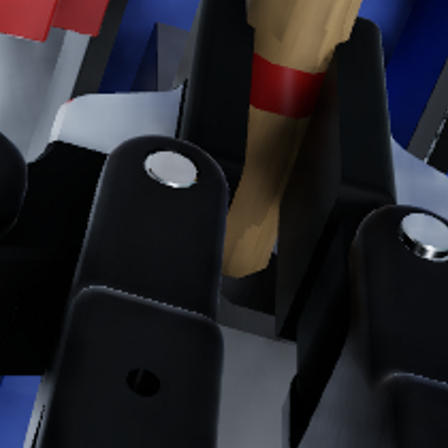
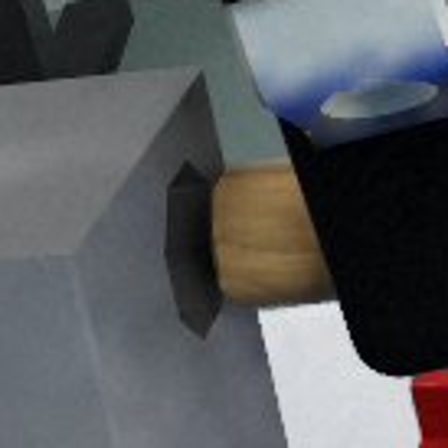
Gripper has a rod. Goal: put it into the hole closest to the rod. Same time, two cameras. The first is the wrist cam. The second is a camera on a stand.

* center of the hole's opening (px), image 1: (251, 275)
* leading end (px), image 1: (217, 251)
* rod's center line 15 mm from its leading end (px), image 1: (252, 149)
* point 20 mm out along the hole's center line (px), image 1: (308, 143)
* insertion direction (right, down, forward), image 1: [-0.31, 0.89, 0.35]
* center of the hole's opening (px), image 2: (195, 250)
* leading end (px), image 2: (225, 236)
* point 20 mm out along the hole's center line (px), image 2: (419, 231)
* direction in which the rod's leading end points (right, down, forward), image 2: [-0.97, 0.07, 0.23]
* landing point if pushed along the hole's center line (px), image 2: (212, 237)
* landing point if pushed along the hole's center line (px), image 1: (214, 258)

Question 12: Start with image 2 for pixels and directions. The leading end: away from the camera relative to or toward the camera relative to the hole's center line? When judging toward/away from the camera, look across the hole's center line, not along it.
away

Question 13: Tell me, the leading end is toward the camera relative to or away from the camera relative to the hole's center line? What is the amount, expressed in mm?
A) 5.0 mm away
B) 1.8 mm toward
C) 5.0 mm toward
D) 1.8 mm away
A

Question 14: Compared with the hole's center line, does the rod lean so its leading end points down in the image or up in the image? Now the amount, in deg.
1 deg up

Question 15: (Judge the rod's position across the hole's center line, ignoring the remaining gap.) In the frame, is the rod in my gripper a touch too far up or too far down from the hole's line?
up

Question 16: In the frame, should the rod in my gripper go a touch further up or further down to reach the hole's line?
down

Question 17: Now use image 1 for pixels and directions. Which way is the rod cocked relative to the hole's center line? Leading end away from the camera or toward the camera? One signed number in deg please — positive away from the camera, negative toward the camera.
-1
